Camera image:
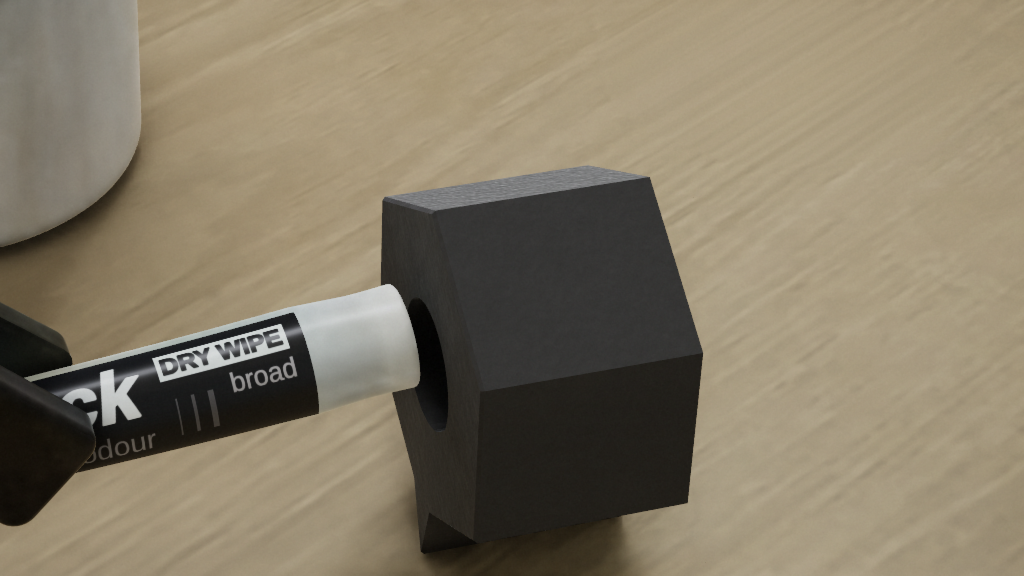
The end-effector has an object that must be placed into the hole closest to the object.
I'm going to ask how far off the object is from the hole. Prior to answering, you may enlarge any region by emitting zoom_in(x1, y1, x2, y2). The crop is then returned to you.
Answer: zoom_in(0, 46, 530, 576)
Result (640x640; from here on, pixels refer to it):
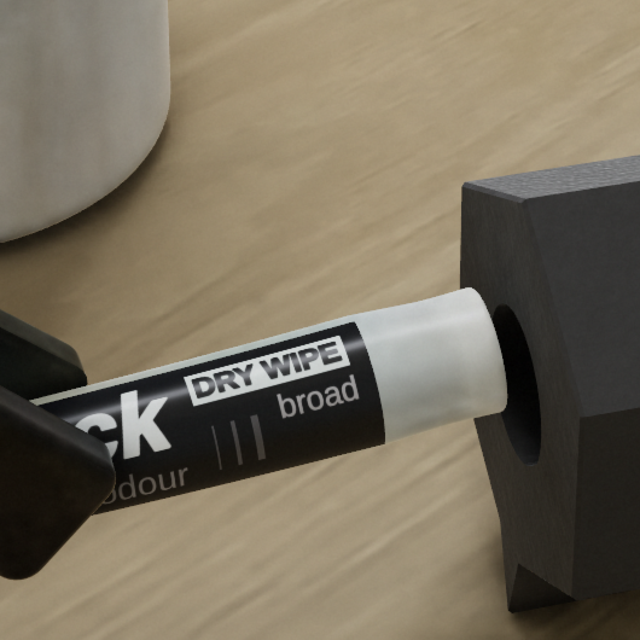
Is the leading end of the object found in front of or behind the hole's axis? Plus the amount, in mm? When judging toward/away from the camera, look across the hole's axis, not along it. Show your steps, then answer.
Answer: Leading end at [488, 350], hole at [515, 387]
Gap along the axis ≈ 3.7 mm
Pushed straight in, it lands at [513, 345]
Its miss has a component of 4.7 px toward the viewer
Scale that way ≈ 1.76 px/mm
Offset = 4.7 / 1.76 = 2.7 mm
Final answer: In front, 2.7 mm
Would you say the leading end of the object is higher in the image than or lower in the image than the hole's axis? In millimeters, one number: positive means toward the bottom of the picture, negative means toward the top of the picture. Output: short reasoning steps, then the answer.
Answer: Leading end at [488, 350], hole at [515, 387]
Gap along the axis ≈ 3.7 mm
Pushed straight in, it lands at [513, 345]
Its miss has a component of 41.0 px toward the top of the picture
Scale that way ≈ 7.09 px/mm
Offset = 41.0 / 7.09 = 5.8 mm
Final answer: -5.8
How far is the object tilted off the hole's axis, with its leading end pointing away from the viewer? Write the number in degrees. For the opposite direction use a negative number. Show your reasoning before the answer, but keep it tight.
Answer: Leading end at [488, 350]
50 mm back along its center line: [141, 437]
If it were straight, that would be at [137, 409]
The difference has a component of 2.1 px away from the viewer
At about 1.07 px/mm, that's 2.1 / 1.07 = 2.0 mm
Its back end leans asin(2.0 / 50) = 2° that way, so its leading end points toward the viewer
Final answer: -2
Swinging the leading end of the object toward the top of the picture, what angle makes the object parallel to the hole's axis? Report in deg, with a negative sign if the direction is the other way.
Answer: -4
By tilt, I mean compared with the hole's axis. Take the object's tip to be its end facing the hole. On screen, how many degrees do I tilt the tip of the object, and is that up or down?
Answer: 4°, down
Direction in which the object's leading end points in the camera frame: [0.94, -0.23, 0.24]
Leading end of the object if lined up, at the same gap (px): [490, 391]
